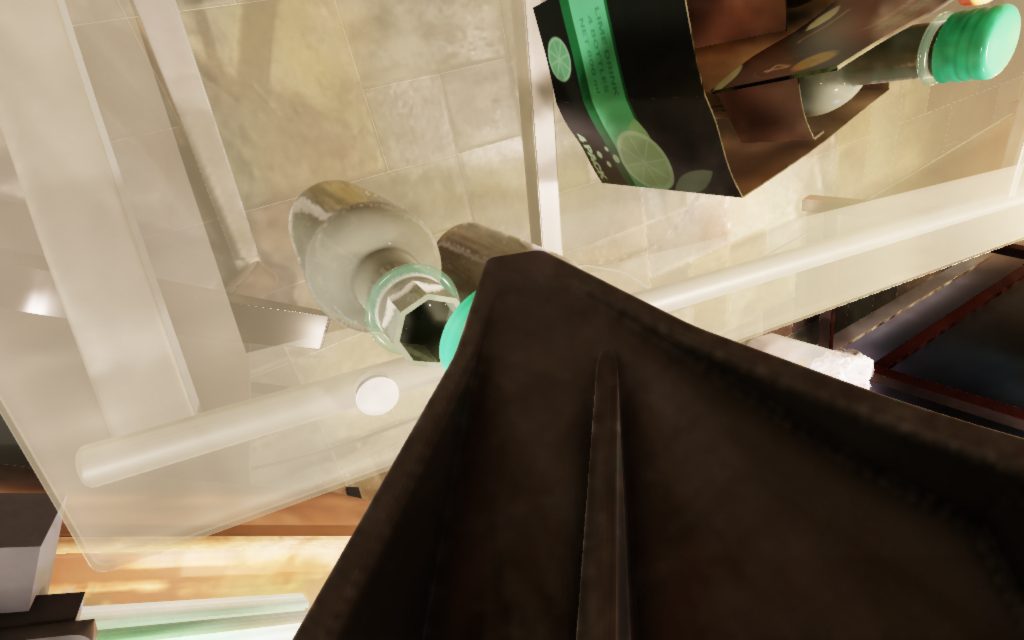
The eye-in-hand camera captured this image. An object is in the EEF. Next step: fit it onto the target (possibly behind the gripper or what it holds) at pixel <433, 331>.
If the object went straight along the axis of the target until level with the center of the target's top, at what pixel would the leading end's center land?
[457, 304]
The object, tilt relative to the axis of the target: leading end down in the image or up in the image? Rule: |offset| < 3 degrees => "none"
up
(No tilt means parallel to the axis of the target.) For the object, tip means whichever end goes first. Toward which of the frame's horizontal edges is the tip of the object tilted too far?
Toward the top edge
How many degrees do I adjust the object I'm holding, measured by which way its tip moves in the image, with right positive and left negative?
10°
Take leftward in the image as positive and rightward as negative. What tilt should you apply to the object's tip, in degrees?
-10°
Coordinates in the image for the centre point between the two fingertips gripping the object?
[534, 300]
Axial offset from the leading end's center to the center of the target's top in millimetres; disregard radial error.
21 mm
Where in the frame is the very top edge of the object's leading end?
[497, 279]
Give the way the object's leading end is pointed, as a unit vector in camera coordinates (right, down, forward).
[-0.58, -0.48, 0.66]
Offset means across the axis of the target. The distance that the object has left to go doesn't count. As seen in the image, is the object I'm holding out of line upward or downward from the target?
upward
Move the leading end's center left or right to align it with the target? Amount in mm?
left, 6 mm
